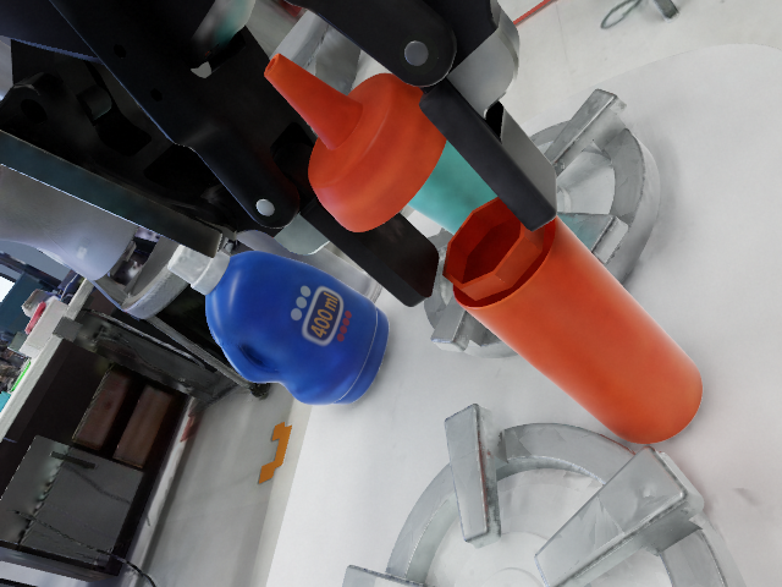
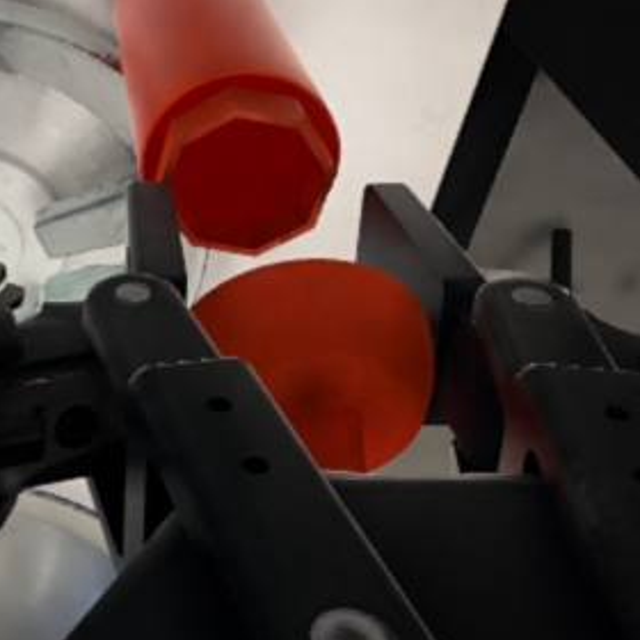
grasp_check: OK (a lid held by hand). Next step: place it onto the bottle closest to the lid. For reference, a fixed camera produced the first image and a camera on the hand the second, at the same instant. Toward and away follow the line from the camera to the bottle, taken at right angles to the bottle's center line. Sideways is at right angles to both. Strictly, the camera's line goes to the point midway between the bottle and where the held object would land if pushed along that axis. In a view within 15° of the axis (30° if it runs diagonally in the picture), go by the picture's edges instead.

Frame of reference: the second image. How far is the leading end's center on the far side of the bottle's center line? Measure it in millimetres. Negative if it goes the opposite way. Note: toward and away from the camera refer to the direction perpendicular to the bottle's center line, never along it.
+4.9

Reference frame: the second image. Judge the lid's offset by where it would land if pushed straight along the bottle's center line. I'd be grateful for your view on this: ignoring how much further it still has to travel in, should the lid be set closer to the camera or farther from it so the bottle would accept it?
closer

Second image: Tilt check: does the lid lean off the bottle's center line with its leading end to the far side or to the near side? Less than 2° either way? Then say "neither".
near side

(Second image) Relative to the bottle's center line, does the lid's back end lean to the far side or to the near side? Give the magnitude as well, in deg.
8° to the far side

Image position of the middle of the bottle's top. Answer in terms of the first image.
(482, 240)

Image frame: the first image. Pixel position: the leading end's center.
(391, 162)

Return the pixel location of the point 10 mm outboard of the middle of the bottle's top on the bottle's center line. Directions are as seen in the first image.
(456, 218)

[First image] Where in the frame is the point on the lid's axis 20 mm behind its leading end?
(319, 109)

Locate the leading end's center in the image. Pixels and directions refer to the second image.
(296, 348)

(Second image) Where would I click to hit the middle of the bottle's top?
(245, 186)

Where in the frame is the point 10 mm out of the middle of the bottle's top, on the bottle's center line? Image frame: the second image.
(253, 220)

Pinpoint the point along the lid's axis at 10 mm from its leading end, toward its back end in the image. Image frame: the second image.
(309, 408)

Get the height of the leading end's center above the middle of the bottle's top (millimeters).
34.6

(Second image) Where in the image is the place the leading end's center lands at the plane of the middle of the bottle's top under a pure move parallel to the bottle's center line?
(261, 208)

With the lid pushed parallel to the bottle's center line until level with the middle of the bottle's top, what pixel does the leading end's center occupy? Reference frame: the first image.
(492, 245)
